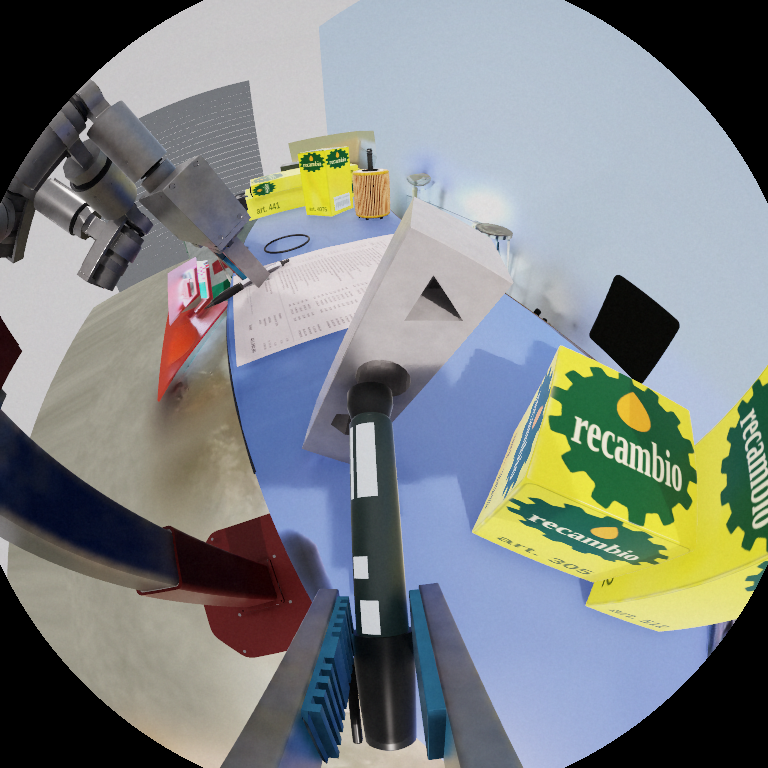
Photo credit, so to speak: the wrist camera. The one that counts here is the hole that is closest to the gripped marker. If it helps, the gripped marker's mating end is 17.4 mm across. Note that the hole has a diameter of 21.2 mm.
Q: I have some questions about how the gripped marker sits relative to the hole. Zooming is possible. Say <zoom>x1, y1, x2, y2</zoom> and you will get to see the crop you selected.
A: <zoom>280, 350, 500, 570</zoom>
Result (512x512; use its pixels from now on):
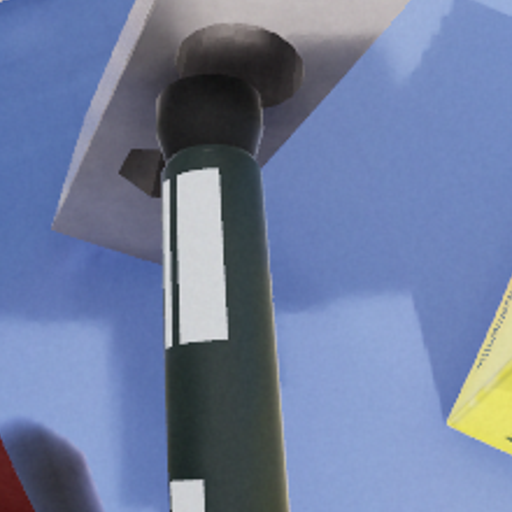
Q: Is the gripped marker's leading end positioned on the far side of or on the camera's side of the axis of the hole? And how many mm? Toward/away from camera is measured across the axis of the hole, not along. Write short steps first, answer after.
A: Leading end at (208, 94), hole at (239, 69)
Gap along the axis ≈ 1.3 mm
Pushed straight in, it lands at (209, 88)
Its miss has a component of 23.5 px away from the camera
Scale that way ≈ 3.86 px/mm
Offset = 23.5 / 3.86 = 6.1 mm
So: Far side, 6.1 mm
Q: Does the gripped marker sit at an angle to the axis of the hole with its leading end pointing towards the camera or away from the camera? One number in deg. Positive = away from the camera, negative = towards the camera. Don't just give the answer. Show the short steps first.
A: If it were straight, the gripped marker would be seen about 51° from end-on
It's seen about 57° from end-on
Its back end leans 57 - 51 = 6° away from the camera, so its leading end points towards the camera
So: -6
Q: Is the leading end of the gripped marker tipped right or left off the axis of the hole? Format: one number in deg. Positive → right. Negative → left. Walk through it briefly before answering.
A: Leading end at (208, 94)
50 mm back along its center line: (222, 395)
If it were straight, that would be at (155, 384)
The difference has a component of 69.0 px right
At about 7.43 px/mm, that's 69.0 / 7.43 = 9.3 mm
Its back end leans asin(9.3 / 50) = 11° that way, so its leading end points left
So: -11
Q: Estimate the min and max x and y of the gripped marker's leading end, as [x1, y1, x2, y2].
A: [160, 66, 256, 118]
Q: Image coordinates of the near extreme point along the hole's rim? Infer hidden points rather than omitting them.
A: (248, 23)
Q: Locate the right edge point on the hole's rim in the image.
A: (303, 80)
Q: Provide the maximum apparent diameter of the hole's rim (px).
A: 129 px
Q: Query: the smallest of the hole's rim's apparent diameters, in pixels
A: 85 px
